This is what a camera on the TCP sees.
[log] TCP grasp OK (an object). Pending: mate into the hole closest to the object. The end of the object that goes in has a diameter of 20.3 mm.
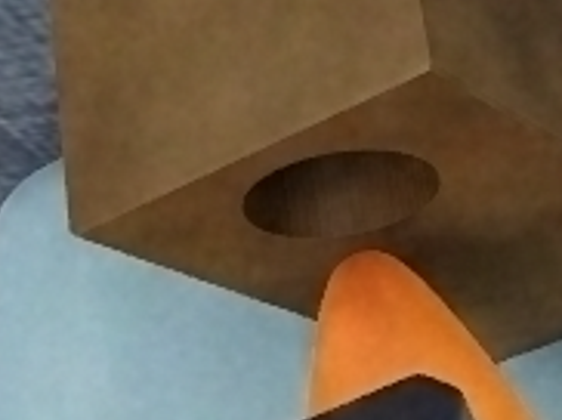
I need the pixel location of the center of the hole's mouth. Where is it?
(341, 196)
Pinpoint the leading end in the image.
(359, 254)
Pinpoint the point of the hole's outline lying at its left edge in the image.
(242, 211)
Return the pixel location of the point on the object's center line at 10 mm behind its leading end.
(383, 335)
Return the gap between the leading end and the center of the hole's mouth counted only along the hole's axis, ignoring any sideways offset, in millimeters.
3.6 mm
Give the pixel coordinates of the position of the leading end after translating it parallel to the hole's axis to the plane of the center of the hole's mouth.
(354, 225)
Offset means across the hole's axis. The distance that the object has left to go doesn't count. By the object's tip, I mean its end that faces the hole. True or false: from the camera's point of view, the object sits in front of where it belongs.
False
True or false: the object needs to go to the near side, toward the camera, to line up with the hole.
True
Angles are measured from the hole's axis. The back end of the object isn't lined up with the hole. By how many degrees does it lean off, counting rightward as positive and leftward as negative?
+7°
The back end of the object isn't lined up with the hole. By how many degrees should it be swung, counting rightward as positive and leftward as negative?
-7°
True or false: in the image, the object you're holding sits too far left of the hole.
False
